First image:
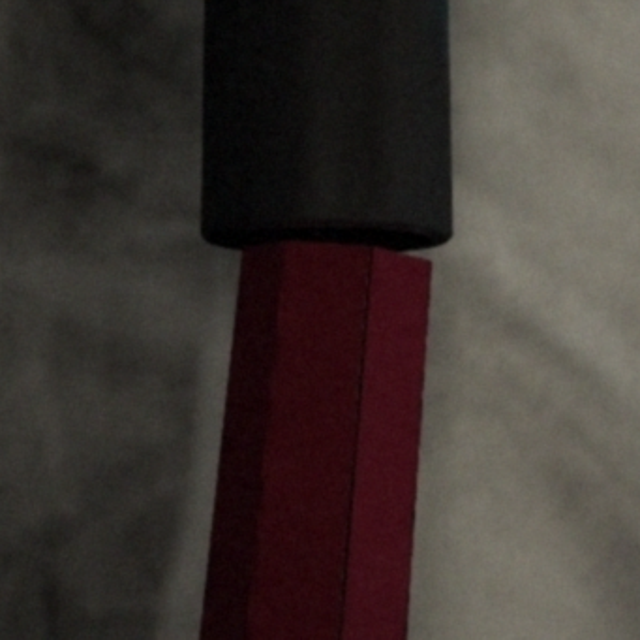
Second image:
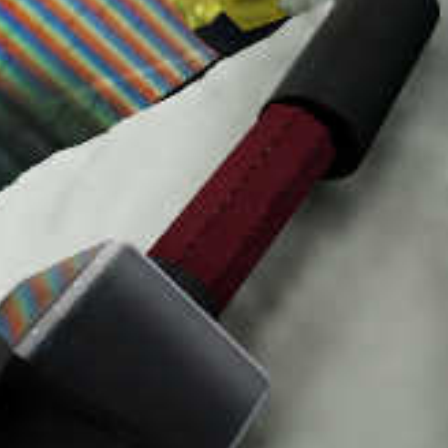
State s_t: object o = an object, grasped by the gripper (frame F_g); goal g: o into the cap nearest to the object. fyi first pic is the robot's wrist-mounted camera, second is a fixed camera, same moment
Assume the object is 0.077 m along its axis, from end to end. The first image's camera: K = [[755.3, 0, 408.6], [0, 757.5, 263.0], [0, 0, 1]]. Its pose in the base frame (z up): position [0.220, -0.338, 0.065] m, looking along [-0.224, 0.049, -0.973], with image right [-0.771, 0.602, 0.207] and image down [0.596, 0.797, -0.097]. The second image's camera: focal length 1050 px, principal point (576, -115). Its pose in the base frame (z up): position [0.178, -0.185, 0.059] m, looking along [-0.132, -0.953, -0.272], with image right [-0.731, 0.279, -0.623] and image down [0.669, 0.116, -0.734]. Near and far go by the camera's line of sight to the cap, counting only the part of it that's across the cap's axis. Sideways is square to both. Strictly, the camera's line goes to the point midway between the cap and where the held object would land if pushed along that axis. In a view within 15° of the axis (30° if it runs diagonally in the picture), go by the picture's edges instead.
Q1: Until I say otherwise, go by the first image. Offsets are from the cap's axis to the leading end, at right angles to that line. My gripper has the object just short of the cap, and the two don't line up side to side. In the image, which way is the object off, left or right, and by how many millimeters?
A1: Right, 0.8 mm

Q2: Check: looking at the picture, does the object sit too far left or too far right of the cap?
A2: Too far right

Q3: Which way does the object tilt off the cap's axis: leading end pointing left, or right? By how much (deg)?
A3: right, 5.1°

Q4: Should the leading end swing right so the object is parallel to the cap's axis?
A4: no

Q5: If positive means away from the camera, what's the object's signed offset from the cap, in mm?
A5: -2.0 mm

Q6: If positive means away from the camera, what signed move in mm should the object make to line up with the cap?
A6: +2.0 mm

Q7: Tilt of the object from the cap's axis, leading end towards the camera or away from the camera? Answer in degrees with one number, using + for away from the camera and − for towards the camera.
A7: 3.6

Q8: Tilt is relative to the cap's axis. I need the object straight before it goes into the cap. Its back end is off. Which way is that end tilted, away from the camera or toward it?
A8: Toward the camera.

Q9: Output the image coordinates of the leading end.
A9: (341, 260)

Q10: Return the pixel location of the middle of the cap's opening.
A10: (329, 241)

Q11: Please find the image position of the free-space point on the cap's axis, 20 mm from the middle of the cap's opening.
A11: (328, 545)

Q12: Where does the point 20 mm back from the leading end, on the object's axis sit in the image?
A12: (311, 583)

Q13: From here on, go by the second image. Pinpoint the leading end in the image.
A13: (297, 136)

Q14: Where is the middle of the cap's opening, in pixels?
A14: (309, 139)

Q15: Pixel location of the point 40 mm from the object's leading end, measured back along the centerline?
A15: (110, 375)

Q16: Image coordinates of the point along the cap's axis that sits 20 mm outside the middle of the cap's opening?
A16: (243, 245)

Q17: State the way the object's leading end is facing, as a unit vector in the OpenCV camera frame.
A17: [0.33, -0.50, 0.80]

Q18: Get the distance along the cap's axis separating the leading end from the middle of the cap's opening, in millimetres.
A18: 1.5 mm

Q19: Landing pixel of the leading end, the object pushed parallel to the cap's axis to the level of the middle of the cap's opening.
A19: (302, 129)

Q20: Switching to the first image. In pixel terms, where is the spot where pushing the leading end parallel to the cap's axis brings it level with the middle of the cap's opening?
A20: (341, 237)

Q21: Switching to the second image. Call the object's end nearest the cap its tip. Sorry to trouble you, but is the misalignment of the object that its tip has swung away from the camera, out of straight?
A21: No
